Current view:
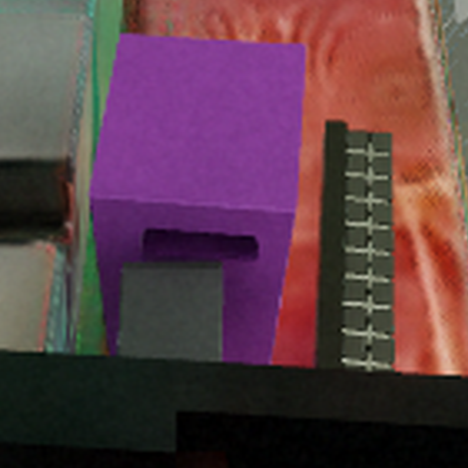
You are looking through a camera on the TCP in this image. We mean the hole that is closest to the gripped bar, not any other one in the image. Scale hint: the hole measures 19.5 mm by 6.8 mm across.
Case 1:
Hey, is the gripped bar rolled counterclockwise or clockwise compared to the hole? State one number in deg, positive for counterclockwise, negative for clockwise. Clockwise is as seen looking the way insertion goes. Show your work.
Across its leading end, its midline runs from (122, 262) to (223, 262)
Matched to the hole, that would run from (122, 262) to (223, 263)
So it's rolled about 2° counterclockwise
So: 2
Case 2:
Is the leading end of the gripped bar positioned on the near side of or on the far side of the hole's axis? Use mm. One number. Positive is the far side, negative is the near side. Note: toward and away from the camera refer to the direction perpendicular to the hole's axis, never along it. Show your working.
Leading end at (172, 262), hole at (198, 244)
Gap along the axis ≈ 1.2 mm
Pushed straight in, it lands at (173, 257)
Its miss has a component of 15.5 px to the far side
Scale that way ≈ 3.64 px/mm
Offset = 15.5 / 3.64 = 4.3 mm
So: 4.3
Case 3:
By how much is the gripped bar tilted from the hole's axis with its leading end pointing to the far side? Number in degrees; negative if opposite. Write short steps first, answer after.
If it were straight, the gripped bar would be seen about 54° from end-on
It's seen about 68° from end-on
Its back end leans 68 - 54 = 14° to the far side, so its leading end points to the near side
So: -14
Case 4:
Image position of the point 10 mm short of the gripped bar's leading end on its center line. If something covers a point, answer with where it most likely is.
(170, 319)
